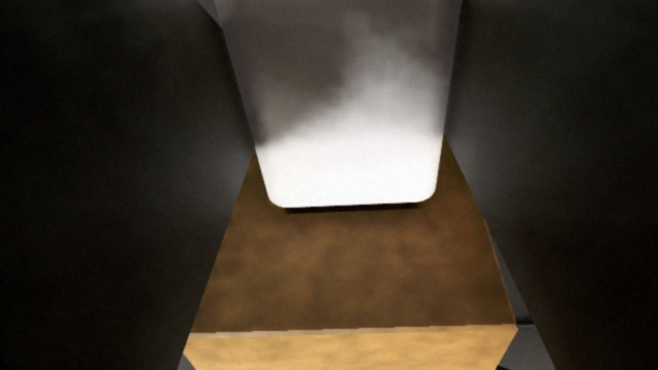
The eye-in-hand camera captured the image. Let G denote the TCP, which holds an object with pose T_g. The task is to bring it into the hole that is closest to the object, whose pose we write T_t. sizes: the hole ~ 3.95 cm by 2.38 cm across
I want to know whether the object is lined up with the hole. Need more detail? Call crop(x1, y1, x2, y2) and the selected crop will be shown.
crop(190, 0, 530, 340)
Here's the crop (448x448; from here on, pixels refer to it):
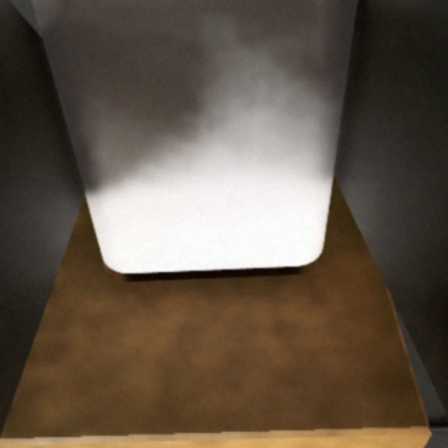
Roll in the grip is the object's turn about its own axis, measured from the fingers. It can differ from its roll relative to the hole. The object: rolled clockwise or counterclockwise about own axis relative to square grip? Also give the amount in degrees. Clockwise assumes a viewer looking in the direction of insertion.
clockwise, 1°
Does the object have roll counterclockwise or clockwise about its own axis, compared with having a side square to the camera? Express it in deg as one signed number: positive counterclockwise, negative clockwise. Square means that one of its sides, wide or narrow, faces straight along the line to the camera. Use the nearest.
-1
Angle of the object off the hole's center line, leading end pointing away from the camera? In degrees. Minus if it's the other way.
0
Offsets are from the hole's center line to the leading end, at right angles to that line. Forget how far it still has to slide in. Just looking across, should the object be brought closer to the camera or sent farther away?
farther away
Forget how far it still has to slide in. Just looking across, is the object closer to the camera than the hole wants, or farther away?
closer
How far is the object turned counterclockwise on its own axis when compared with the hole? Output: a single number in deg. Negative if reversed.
-1
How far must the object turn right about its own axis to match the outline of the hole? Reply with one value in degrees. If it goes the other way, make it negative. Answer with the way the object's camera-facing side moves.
+1
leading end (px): (210, 222)
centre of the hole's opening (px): (210, 228)
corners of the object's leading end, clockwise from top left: (111, 186), (309, 176), (327, 265), (99, 275)
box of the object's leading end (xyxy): [99, 176, 327, 275]
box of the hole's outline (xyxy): [100, 181, 327, 283]
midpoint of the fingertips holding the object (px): (196, 110)
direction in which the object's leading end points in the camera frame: [0.08, 0.67, 0.74]
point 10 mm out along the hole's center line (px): (208, 189)
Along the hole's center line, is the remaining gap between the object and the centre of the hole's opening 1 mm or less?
no
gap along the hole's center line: 4 mm
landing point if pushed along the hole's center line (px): (211, 239)
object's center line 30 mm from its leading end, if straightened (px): (204, 74)
